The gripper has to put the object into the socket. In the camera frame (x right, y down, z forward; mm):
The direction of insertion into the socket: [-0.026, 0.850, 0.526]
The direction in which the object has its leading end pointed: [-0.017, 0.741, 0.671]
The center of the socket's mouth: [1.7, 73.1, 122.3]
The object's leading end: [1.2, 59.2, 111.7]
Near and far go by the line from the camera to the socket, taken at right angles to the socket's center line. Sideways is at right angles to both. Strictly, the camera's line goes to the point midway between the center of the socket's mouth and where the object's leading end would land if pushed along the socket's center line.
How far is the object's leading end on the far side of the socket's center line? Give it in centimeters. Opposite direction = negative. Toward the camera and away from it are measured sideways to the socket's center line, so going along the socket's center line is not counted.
-0.18

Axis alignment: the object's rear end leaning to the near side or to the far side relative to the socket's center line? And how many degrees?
10° to the near side

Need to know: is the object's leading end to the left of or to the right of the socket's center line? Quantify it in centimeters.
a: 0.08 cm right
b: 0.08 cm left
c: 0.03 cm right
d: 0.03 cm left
b
